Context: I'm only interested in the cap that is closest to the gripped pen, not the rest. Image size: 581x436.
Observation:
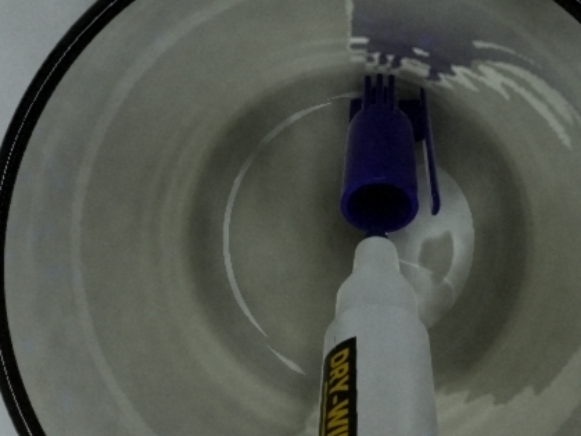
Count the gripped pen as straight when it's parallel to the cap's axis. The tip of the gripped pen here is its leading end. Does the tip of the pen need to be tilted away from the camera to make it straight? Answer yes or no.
no
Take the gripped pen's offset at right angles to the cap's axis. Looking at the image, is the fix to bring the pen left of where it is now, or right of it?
The fix is to bring it right.
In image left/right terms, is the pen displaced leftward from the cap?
Yes
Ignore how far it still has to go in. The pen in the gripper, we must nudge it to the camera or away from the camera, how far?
Away from the camera, 5 mm.
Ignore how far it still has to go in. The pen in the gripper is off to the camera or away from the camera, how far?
To the camera, 5 mm.
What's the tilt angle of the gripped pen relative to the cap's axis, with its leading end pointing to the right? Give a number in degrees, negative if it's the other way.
-1
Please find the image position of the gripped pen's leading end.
[375, 228]
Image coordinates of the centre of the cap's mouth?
[379, 207]
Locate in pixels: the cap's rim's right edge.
[412, 207]
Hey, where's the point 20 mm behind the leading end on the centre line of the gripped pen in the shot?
[376, 302]
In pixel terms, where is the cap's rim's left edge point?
[346, 206]
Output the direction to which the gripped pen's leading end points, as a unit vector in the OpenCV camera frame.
[0.04, -0.54, 0.84]
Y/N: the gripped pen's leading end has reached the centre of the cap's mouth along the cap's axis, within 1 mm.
No
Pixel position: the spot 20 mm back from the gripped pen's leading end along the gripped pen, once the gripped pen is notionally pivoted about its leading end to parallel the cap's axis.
[374, 319]
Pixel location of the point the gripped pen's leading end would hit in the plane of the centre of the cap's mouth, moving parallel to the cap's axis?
[376, 188]
